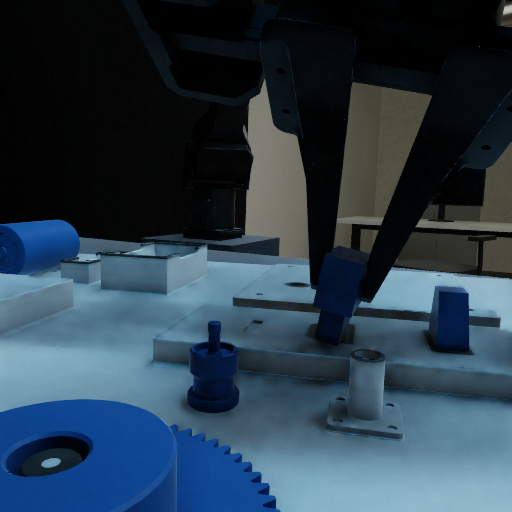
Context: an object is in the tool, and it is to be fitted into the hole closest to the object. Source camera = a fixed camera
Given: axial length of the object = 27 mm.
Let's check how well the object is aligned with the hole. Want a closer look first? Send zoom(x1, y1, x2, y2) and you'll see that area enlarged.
zoom(210, 200, 410, 400)
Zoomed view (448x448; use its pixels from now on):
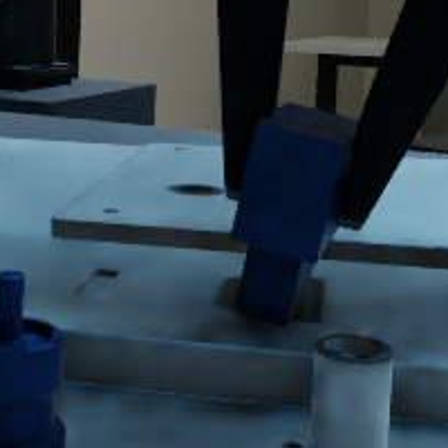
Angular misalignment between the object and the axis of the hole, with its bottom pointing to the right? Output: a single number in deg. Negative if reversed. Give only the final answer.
-10
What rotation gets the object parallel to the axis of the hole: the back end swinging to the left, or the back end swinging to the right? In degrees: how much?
left, 10°
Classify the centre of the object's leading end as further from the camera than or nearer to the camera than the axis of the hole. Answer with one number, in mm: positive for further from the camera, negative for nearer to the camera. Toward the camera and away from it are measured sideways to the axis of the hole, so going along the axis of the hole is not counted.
-10.2
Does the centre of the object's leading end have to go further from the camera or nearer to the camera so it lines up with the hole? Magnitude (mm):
further, 10.2 mm
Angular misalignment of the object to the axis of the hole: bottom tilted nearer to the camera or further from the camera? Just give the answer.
further
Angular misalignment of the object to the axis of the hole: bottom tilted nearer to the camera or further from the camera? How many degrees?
further, 4°
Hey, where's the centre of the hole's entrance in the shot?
(271, 295)
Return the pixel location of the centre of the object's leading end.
(270, 301)
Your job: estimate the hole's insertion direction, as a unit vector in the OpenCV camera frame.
[-0.03, 0.99, 0.13]
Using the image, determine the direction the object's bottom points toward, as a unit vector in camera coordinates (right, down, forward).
[-0.19, 0.96, 0.22]
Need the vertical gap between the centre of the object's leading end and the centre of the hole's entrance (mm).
2.0 mm
